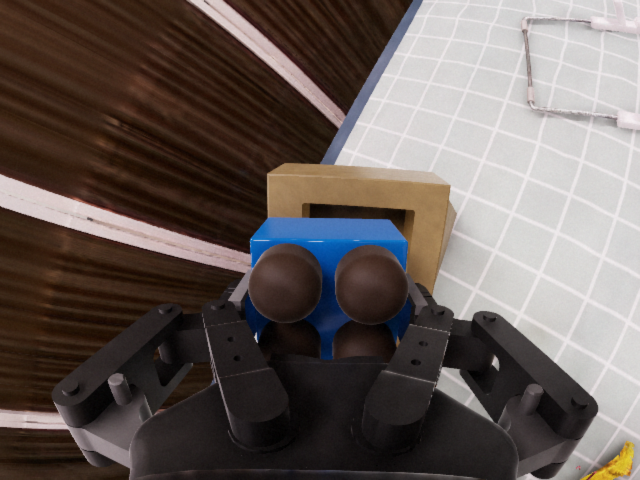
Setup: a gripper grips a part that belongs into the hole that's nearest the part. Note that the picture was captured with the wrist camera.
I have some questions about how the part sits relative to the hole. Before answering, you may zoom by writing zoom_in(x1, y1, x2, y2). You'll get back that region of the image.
zoom_in(170, 120, 470, 420)
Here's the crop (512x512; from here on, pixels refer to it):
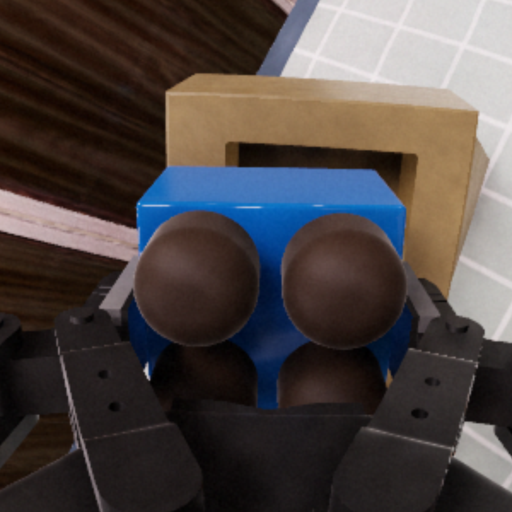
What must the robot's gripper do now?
Swing the part's rear end 5° to the left and 5° further from the camera, pivoting on its leading end. Shift the part 13.7 mm to the right and 1.3 mm nearer to the camera. Then slide it straight in.
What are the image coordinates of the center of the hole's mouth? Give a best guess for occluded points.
[315, 236]
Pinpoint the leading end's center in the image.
[269, 266]
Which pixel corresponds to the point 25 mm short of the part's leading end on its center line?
[269, 303]
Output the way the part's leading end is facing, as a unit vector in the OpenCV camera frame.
[0.03, -0.28, 0.96]
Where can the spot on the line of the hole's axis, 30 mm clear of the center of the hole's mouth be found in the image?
[314, 278]
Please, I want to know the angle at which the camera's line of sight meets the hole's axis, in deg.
24
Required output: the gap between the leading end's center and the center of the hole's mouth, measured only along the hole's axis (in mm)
23.2
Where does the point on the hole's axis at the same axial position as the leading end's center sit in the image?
[314, 267]
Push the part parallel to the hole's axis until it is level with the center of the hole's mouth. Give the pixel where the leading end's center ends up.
[275, 235]
